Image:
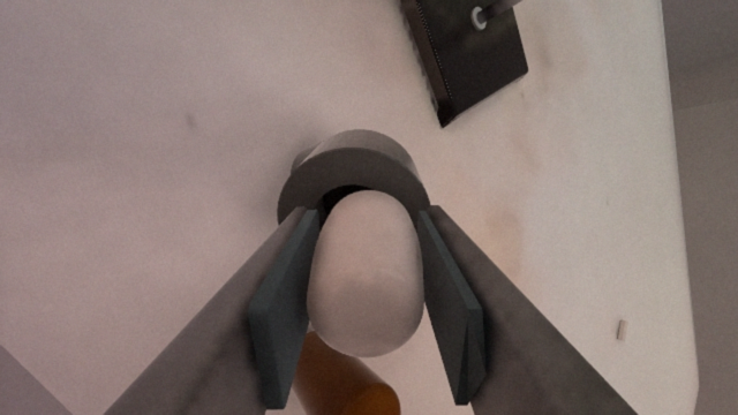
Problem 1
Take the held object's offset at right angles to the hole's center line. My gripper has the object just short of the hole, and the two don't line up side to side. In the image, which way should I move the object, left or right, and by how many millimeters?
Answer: Left, 5.6 mm
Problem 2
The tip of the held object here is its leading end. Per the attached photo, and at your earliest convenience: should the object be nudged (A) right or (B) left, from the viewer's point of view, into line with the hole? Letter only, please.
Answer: B
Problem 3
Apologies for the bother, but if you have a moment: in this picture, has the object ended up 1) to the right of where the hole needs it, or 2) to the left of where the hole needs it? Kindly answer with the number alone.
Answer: 1
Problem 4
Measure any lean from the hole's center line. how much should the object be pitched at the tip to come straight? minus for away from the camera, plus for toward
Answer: +7°
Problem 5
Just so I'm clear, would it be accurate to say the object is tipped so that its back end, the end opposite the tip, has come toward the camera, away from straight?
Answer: Yes
